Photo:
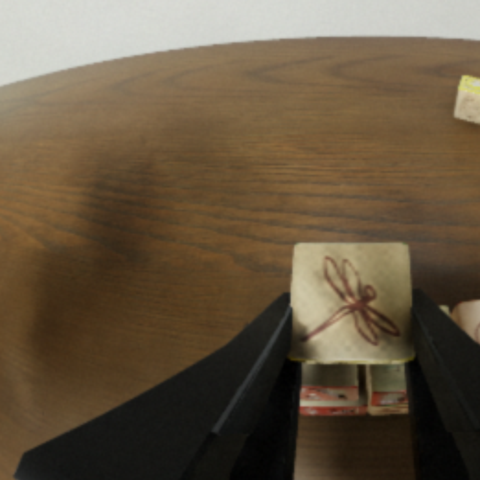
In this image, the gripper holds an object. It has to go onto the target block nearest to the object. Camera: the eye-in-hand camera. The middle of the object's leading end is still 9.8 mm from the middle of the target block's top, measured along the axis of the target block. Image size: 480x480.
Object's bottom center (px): [354, 318]
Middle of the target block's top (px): [312, 344]
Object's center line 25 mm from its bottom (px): [351, 303]
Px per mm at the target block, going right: 3.0
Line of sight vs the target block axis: 20°
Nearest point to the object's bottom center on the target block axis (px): [308, 334]
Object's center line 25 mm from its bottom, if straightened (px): [352, 282]
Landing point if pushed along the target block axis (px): [354, 329]

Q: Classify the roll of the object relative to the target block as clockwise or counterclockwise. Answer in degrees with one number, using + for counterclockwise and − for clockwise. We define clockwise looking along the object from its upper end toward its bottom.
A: -1

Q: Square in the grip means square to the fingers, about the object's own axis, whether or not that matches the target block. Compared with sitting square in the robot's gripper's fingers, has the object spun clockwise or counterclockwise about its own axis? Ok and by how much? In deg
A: Clockwise, 1°

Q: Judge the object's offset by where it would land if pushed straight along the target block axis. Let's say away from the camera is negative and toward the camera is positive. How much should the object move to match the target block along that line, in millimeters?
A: +3.1 mm

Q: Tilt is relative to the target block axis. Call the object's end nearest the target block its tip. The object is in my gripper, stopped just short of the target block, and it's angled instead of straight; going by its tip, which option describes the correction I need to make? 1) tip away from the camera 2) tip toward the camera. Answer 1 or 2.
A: 2

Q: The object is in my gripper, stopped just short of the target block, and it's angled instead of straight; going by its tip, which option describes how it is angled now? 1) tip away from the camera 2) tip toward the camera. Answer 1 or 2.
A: 1

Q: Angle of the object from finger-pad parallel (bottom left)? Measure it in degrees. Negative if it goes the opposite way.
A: -1
